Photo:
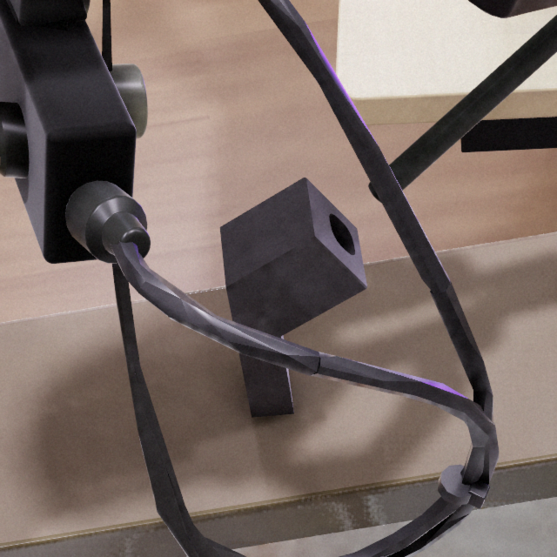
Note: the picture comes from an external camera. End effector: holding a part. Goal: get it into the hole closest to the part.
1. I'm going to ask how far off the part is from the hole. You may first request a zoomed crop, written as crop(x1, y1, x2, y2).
crop(270, 80, 480, 290)
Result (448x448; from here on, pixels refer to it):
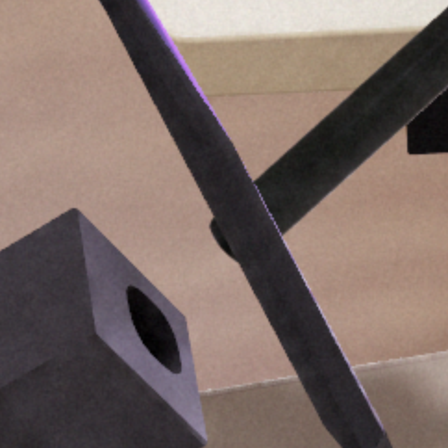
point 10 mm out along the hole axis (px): (212, 296)
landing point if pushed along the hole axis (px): (139, 297)
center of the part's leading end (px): (224, 248)
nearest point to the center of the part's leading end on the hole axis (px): (238, 280)
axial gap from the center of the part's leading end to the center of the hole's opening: 14.4 mm
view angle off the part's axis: 82°
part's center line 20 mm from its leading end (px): (330, 152)
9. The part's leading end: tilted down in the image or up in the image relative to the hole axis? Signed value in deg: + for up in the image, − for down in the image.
-12
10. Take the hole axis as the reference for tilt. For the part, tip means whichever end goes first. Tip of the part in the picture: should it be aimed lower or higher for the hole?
higher
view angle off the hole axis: 71°
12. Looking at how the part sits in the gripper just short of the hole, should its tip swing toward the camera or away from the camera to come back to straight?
Its tip should swing 9° away from the camera.
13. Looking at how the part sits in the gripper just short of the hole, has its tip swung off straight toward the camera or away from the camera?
Its tip has swung 9° toward the camera.
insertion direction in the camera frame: [-0.81, 0.46, 0.36]
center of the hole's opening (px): (154, 329)
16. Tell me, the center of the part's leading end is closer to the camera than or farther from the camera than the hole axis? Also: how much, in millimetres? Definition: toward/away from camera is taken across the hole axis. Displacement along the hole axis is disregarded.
1.6 mm farther
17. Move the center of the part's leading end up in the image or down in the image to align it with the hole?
down
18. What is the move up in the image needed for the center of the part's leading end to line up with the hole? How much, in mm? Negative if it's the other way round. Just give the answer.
-5.0
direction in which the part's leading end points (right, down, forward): [-0.73, 0.65, 0.21]
